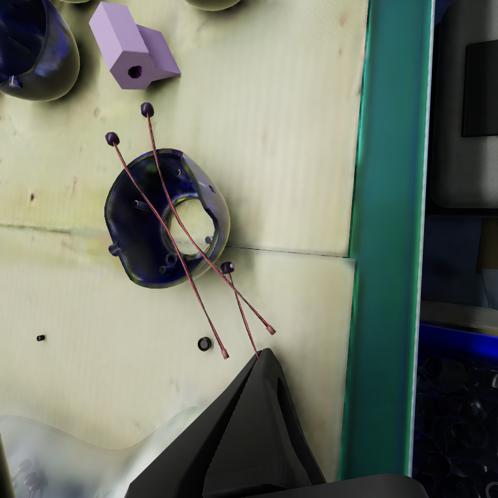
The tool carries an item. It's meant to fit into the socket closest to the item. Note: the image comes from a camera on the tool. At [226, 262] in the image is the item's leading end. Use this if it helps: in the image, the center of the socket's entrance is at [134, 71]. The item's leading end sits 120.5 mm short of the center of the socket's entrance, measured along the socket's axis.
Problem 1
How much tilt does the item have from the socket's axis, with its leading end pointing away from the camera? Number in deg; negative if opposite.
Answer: 0
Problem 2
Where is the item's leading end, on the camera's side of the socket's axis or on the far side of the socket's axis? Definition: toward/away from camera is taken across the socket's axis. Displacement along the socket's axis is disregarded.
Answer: far side
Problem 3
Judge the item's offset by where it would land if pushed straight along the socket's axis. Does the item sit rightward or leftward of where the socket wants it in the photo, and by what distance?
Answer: Rightward, 2.5 mm
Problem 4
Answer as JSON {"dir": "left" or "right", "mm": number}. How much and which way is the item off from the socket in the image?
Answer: {"dir": "right", "mm": 2.5}
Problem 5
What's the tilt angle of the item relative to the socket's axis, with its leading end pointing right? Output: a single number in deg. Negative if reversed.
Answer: 6
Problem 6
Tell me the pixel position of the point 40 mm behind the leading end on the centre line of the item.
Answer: [253, 342]
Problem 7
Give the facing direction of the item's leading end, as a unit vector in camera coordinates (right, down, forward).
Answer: [-0.33, -0.92, 0.20]
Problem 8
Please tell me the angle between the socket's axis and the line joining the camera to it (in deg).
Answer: 42 deg
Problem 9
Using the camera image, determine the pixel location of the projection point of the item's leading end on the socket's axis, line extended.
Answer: [220, 263]
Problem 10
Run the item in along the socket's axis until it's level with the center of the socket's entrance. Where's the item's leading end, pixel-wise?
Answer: [142, 77]
